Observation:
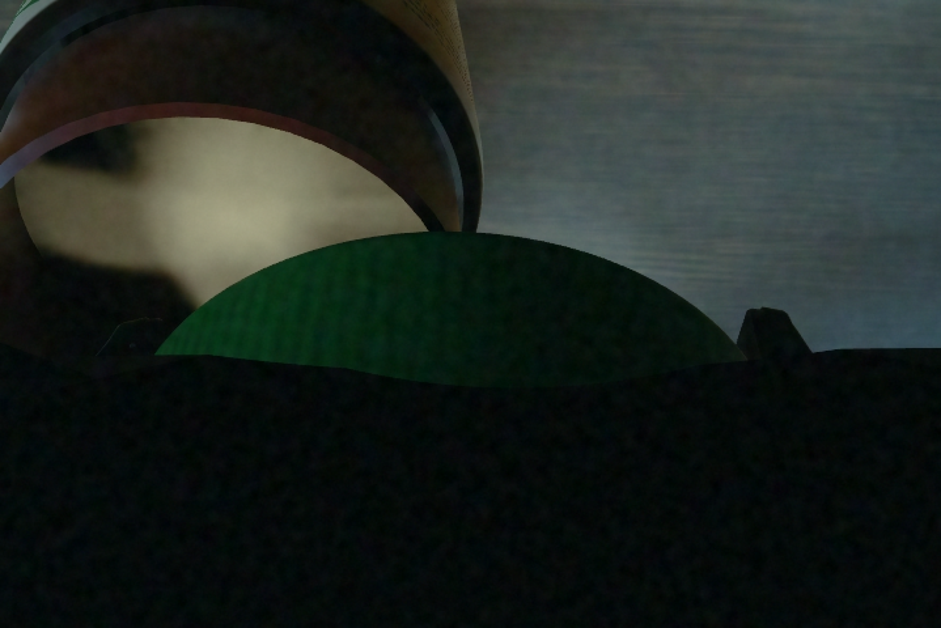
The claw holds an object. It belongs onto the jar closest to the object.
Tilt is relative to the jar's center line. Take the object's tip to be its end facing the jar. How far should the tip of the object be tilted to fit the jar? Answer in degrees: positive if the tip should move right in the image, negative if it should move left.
-5.5°
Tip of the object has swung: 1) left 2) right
2
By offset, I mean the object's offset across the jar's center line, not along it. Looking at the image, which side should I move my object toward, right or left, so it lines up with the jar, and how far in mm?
Left, 26.3 mm
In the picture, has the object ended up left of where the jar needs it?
No
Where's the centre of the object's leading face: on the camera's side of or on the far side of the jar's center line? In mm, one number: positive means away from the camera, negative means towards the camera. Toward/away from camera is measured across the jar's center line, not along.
+0.9
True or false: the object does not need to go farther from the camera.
True
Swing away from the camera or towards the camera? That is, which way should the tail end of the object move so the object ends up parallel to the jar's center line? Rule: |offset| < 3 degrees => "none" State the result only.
none
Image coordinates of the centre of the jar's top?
(219, 322)
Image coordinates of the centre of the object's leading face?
(454, 491)
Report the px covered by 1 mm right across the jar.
8.7
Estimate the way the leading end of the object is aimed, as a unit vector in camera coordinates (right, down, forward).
[-0.01, -0.65, 0.76]
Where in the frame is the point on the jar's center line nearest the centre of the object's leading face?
(196, 485)
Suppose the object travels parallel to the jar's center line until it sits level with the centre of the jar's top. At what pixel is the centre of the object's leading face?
(441, 333)
